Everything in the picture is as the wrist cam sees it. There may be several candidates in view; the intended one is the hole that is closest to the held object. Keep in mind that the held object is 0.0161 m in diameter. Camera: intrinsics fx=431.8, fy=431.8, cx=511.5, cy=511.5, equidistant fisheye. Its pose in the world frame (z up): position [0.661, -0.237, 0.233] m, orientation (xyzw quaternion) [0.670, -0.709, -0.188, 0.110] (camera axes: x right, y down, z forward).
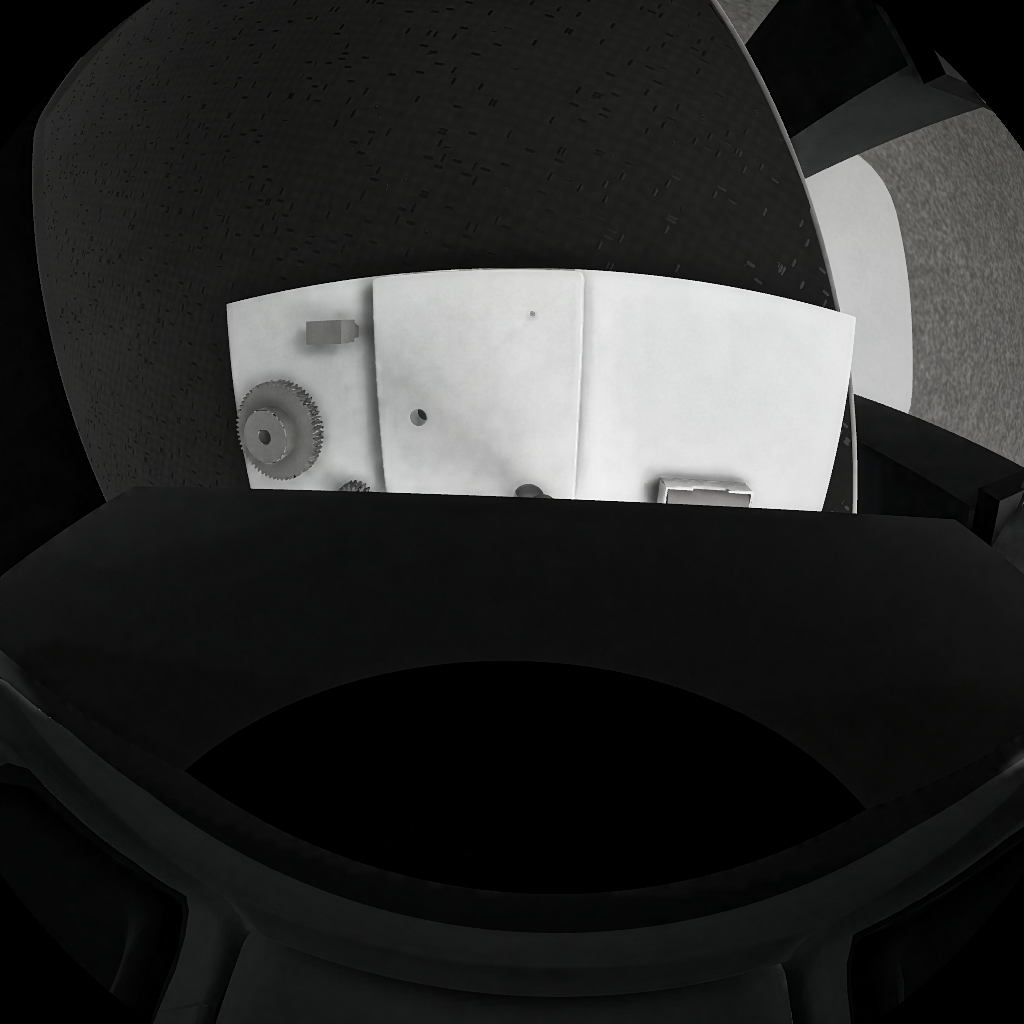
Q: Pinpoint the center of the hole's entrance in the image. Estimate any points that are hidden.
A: [528, 498]
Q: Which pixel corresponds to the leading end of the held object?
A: [542, 508]
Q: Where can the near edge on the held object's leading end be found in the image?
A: [544, 494]
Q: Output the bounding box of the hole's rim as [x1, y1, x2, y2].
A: [513, 484, 544, 513]
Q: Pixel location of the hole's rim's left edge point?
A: [512, 496]
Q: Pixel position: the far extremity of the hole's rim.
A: [527, 512]
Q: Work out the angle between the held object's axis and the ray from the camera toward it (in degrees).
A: 16
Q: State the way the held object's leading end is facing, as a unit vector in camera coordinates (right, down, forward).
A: [0.08, -0.28, 0.96]
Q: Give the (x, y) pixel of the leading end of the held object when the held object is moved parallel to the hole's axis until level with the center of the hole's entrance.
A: [542, 504]
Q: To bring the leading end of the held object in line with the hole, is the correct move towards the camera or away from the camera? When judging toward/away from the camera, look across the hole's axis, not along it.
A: towards
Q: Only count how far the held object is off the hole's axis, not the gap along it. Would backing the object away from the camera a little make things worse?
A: Yes
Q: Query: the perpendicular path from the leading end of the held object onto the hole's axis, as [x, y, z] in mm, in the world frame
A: [3.6, 7.5, 0.0]
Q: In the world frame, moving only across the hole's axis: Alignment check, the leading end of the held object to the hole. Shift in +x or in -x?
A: +x
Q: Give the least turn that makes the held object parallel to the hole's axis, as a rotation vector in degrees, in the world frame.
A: [-2, -8, 0]
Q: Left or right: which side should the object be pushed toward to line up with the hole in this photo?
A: left
